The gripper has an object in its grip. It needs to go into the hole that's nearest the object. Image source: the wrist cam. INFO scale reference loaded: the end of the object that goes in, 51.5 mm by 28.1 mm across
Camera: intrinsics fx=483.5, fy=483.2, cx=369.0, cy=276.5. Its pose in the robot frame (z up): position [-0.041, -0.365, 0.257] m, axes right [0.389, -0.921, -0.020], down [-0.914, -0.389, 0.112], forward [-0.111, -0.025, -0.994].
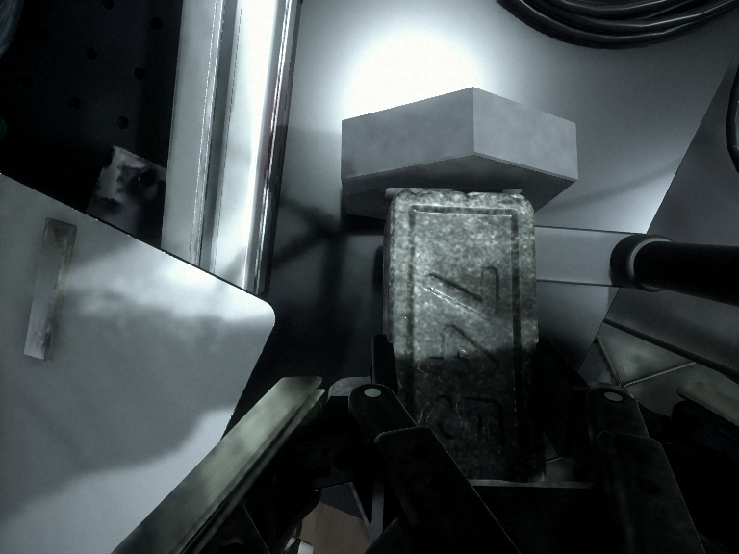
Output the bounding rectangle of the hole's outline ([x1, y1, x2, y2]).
[382, 187, 525, 210]

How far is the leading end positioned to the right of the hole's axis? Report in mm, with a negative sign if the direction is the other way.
2

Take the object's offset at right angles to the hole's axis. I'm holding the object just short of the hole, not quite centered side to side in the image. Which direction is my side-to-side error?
Rightward.

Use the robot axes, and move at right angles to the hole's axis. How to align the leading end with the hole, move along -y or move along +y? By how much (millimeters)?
1 mm -y

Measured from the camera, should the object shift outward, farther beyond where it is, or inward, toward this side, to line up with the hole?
Outward

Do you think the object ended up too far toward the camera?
Yes

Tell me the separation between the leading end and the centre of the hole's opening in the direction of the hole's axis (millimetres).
4

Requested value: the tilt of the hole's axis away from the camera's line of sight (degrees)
74

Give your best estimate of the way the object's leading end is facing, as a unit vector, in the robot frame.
[0.88, 0.36, -0.32]

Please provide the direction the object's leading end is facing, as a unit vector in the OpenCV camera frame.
[0.02, -0.98, 0.22]

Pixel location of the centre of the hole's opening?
x=448, y=199

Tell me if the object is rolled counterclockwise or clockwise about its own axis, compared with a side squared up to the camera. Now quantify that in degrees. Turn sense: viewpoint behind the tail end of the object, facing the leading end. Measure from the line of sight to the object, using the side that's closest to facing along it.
12° clockwise

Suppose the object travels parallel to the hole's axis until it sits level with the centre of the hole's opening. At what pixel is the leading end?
x=453, y=191

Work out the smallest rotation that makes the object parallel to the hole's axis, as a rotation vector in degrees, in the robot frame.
[2, -5, 0]

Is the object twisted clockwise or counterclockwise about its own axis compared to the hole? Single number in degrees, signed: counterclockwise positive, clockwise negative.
-1

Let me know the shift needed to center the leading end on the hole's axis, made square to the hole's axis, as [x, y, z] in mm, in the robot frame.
[-2.6, -0.6, -10.6]

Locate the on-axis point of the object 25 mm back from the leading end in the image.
x=454, y=266

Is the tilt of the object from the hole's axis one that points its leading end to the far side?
yes

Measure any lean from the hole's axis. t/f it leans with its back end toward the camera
true

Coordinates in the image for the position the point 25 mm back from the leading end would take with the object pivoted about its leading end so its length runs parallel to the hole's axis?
x=454, y=267

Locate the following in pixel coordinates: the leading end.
x=453, y=201

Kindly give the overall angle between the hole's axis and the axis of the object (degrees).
5
